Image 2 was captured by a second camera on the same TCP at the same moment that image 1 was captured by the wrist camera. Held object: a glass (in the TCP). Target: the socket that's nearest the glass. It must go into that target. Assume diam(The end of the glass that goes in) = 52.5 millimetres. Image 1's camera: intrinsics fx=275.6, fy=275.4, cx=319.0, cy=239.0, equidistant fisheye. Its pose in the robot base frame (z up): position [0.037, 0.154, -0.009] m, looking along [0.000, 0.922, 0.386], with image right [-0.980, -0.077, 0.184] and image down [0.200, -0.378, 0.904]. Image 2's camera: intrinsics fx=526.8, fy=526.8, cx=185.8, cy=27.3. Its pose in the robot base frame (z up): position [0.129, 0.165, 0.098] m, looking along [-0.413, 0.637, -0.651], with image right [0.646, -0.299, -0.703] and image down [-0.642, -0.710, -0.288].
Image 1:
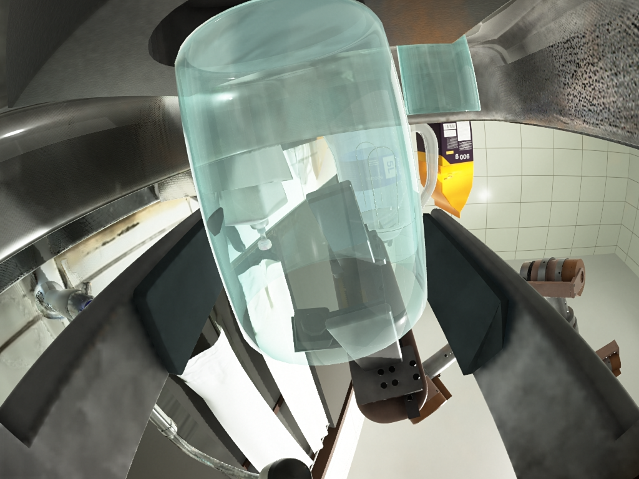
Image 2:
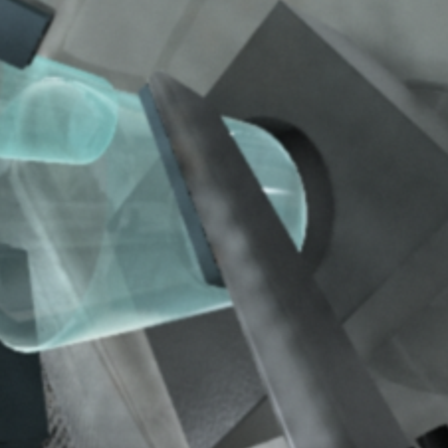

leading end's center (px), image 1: (277, 41)
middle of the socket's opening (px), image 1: (257, 31)
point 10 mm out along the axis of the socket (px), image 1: (264, 66)
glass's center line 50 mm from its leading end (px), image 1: (316, 229)
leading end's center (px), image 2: (237, 207)
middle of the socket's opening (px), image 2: (256, 203)
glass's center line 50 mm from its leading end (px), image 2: (107, 204)
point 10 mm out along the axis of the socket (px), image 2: (234, 200)
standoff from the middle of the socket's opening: 3.9 mm
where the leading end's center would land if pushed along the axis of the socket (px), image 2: (245, 208)
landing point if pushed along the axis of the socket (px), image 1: (274, 28)
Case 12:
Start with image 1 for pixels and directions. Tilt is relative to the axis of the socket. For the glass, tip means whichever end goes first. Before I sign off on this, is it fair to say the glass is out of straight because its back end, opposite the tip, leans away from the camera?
No
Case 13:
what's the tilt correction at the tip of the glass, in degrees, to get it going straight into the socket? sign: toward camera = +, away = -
+3.1°
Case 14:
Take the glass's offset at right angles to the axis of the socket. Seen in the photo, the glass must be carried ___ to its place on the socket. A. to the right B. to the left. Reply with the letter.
B
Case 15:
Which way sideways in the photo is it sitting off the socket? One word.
right
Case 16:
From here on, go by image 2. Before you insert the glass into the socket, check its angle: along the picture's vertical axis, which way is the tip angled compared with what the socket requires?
Up
